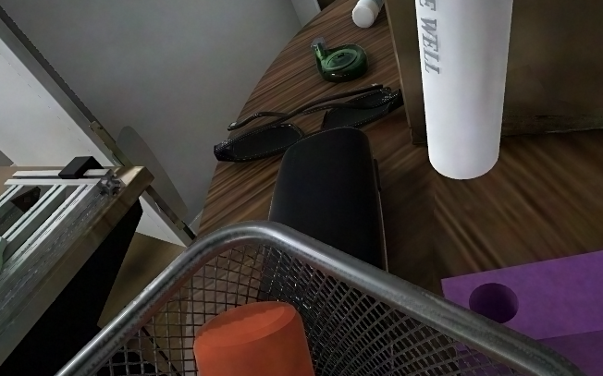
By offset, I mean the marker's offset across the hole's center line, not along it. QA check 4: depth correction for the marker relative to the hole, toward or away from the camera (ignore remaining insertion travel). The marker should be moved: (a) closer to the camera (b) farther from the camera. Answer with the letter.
b

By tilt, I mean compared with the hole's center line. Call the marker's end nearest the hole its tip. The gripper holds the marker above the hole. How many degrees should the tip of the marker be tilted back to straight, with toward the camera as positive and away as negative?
+3°

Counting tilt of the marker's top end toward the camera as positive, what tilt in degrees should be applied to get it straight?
-3°

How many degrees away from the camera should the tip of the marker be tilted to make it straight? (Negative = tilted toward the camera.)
-3°

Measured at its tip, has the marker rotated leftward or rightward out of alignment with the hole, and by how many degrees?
Leftward, 5°

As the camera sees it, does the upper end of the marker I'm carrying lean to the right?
Yes

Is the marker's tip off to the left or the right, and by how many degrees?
The left, 5°

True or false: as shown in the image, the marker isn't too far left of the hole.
False

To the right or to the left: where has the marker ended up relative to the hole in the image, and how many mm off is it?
To the left, 3.9 mm

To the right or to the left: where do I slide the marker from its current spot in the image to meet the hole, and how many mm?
To the right, 3.9 mm
